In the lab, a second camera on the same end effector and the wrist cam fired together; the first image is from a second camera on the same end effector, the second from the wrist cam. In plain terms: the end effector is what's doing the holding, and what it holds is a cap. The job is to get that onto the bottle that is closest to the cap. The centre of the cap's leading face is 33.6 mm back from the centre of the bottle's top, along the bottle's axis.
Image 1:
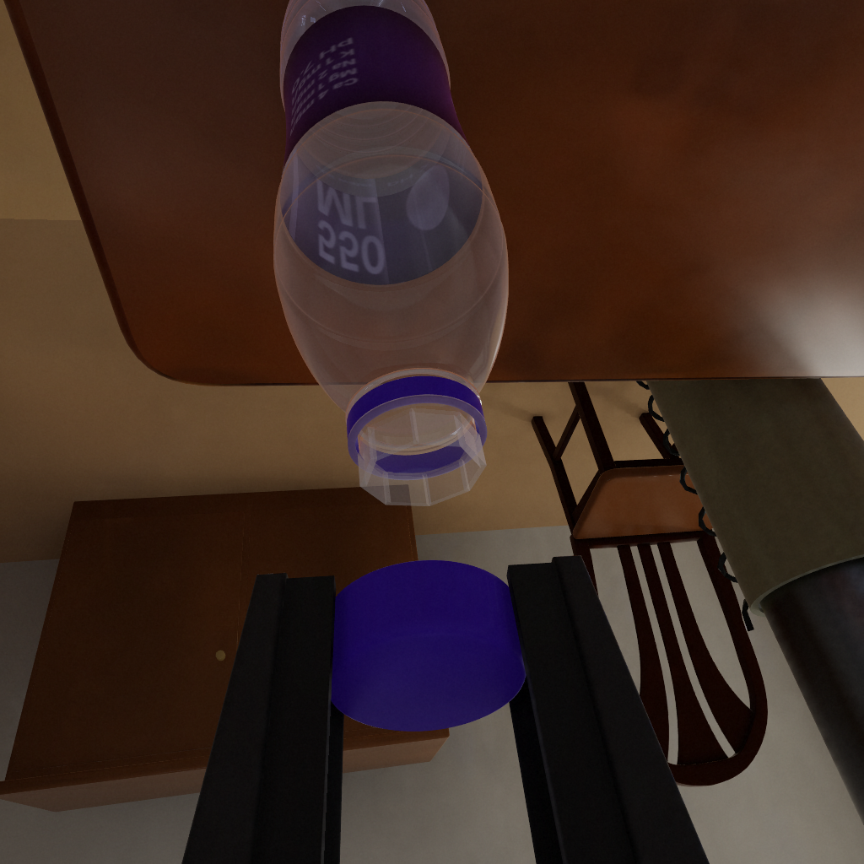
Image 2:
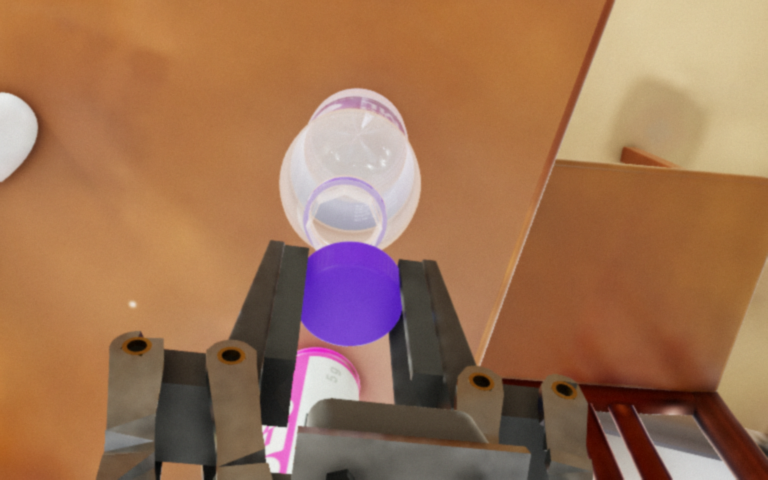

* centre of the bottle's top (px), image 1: (423, 475)
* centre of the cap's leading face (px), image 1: (422, 620)
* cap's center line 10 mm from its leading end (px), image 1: (427, 676)
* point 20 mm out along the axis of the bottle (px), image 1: (435, 562)
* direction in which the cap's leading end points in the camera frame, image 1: [-0.08, -0.63, 0.77]
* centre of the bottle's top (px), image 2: (344, 228)
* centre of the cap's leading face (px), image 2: (349, 284)
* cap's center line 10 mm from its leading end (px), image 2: (349, 304)
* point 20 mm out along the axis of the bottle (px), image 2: (341, 245)
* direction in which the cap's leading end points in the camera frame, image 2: [-0.03, -0.54, 0.84]
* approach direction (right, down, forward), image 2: [-0.02, -0.31, 0.95]
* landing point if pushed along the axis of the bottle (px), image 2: (353, 250)
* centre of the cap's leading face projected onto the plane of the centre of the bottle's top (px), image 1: (402, 457)

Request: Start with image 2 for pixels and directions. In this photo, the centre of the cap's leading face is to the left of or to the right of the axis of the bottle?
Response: right

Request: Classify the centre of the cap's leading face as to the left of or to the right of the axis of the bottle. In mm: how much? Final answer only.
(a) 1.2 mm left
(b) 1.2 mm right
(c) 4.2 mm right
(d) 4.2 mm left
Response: c

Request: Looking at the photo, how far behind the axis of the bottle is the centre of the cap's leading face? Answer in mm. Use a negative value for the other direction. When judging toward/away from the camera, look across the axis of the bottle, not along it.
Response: +8.0

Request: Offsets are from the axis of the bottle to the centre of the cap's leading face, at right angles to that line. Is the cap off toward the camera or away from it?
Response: away

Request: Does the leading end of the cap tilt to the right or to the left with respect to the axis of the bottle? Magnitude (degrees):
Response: 3° left

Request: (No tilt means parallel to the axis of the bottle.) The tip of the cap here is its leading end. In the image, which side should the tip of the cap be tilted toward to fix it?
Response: Right

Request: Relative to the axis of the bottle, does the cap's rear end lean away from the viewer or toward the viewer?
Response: away

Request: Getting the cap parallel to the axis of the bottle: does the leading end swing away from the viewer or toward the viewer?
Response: away

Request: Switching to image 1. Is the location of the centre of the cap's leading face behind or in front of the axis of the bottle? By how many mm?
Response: 8.1 mm in front

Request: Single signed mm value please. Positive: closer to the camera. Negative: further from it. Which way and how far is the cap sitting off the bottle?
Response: 8.1
